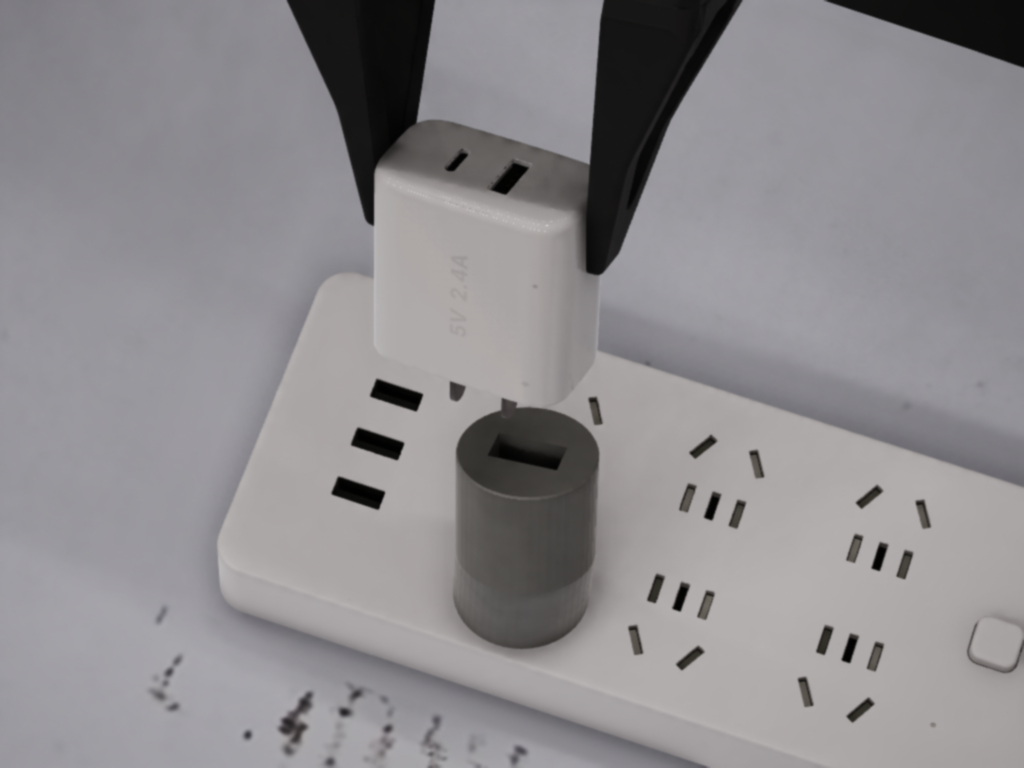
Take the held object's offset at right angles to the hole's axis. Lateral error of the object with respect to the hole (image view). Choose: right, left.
Left
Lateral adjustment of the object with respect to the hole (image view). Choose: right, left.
Right
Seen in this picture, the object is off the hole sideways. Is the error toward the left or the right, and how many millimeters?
Toward the left, 10.3 mm
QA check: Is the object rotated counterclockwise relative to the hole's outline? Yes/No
No
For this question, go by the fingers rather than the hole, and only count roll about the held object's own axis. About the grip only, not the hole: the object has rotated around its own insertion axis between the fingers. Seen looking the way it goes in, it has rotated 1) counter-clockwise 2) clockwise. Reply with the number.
2
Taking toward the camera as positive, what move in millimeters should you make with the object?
-2.1 mm
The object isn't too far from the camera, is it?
No, it isn't.
